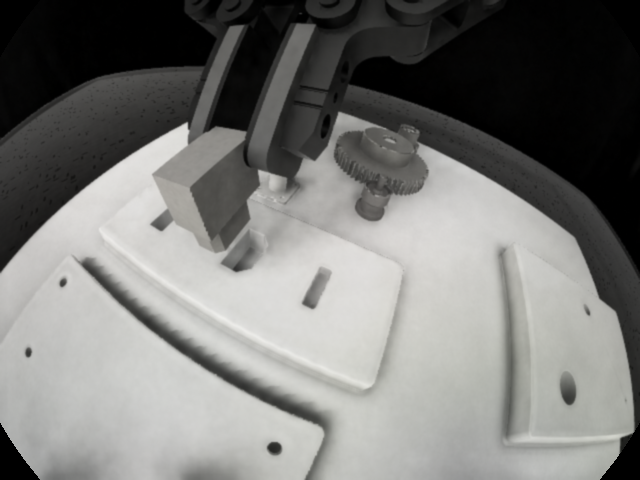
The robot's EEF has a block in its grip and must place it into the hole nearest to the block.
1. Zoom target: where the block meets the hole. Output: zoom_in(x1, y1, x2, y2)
zoom_in(80, 110, 370, 400)
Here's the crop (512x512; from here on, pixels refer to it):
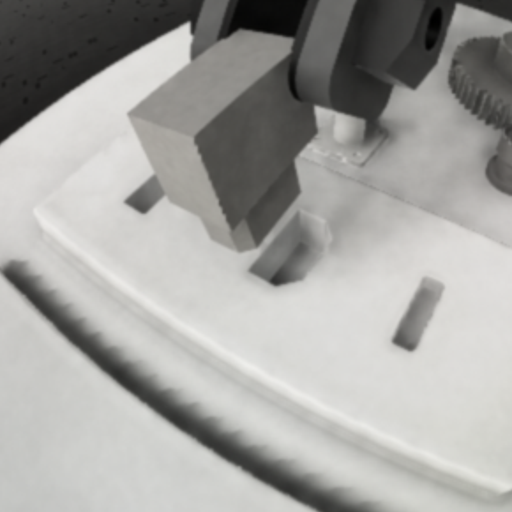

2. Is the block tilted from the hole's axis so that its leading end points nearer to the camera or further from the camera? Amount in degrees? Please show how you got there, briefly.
Leading end at (259,210)
20 mm back along its center line: (228,110)
If it were straight, that would be at (251,105)
The difference has a component of 1.9 px nearer to the camera
At about 4.3 px/mm, that's 1.9 / 4.3 = 0.4 mm
Its upper end leans asin(0.4 / 20) = 1° that way, so its leading end points further from the camera
Answer: 1° further

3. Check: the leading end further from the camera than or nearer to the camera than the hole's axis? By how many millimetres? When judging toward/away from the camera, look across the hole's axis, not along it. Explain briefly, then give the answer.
Leading end at (259,210), hole at (295,248)
Gap along the axis ≈ 16.7 mm
Pushed straight in, it lands at (267,271)
Its miss has a component of 20.4 px nearer to the camera
Scale that way ≈ 4.17 px/mm
Offset = 20.4 / 4.17 = 4.9 mm
Answer: 4.9 mm nearer

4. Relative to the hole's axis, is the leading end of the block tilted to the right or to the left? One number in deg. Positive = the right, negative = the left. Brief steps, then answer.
Leading end at (259,210)
20 mm back along its center line: (228,110)
If it were straight, that would be at (251,105)
The difference has a component of 22.8 px to the left
At about 7.54 px/mm, that's 22.8 / 7.54 = 3.0 mm
Its upper end leans asin(3.0 / 20) = 9° that way, so its leading end points to the right
Answer: 9
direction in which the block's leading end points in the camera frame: [-0.05, 0.61, 0.79]
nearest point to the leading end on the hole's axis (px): (293,187)
